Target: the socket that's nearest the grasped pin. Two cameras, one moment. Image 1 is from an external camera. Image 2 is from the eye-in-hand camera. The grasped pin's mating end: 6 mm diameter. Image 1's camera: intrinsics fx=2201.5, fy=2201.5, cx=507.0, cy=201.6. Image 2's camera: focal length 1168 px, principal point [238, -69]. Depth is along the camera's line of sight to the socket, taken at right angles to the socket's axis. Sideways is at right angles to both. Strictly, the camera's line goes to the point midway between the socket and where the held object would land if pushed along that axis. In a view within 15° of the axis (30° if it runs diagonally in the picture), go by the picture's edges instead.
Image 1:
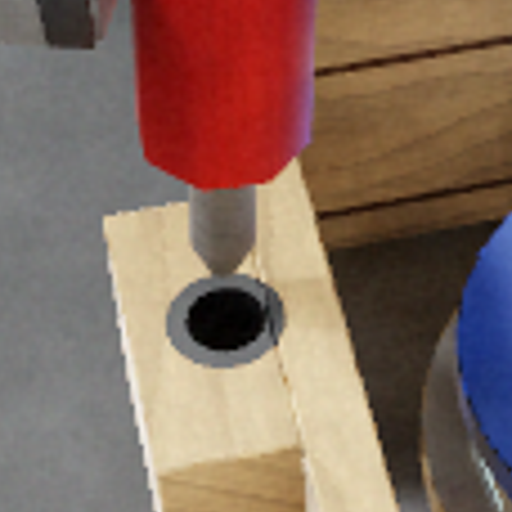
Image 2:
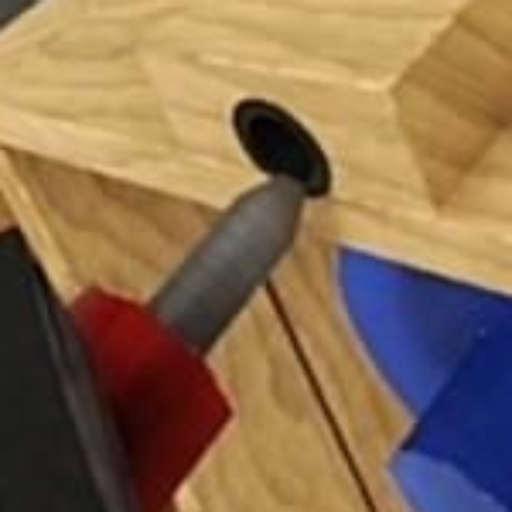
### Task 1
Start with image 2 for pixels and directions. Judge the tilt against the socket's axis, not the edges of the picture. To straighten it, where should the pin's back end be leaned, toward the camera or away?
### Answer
It should be leaned toward the camera.
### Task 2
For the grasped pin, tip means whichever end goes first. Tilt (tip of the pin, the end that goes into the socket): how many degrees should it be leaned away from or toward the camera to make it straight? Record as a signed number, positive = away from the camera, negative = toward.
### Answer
2°
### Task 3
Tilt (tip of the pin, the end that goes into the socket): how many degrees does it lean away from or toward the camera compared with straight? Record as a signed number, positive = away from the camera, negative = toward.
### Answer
-2°
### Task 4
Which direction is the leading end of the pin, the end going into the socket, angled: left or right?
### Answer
left
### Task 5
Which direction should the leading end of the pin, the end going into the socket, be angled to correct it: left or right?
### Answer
right
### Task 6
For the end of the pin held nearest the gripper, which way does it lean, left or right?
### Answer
right
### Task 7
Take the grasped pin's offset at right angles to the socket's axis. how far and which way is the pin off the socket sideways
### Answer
2.8 mm right
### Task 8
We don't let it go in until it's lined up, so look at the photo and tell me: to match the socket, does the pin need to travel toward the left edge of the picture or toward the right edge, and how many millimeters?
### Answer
Toward the left edge, 2.8 mm
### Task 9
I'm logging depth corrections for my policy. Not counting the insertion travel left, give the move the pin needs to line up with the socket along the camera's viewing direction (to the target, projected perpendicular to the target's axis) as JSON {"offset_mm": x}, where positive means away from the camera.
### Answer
{"offset_mm": 2.4}
